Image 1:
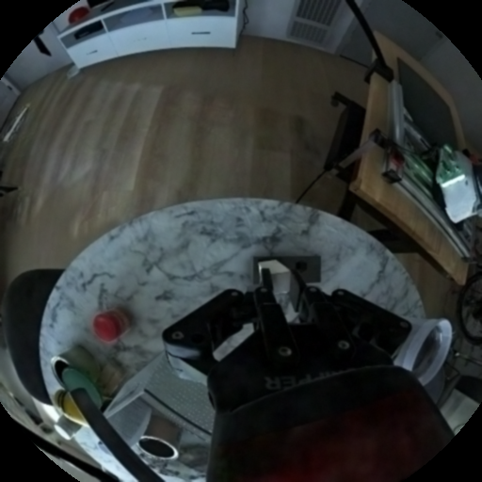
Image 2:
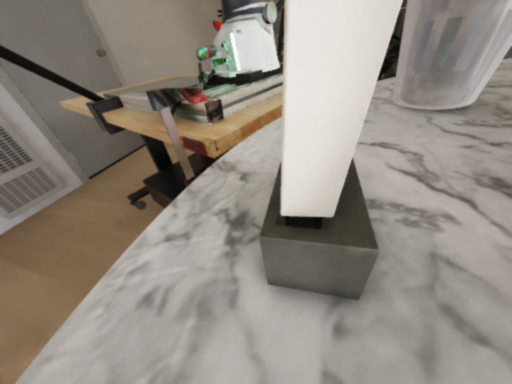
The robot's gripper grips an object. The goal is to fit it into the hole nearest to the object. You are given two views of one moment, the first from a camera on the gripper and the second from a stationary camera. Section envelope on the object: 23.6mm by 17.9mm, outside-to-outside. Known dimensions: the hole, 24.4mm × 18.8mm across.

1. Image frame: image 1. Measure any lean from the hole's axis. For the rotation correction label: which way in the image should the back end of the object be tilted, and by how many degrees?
Right, 6°
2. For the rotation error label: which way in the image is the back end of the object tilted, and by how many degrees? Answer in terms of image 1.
Left, 6°
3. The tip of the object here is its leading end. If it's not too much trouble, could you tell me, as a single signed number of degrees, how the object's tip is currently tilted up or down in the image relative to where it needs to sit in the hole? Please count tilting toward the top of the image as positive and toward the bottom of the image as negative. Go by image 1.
+5°
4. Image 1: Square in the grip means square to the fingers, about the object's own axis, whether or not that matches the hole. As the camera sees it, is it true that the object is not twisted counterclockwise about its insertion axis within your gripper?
No
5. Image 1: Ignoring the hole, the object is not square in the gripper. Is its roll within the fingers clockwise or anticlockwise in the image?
Anticlockwise
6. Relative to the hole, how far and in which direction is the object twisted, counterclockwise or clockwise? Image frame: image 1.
It's twisted 7° counterclockwise.
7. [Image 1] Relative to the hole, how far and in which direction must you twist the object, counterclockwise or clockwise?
Twist it 7° clockwise.
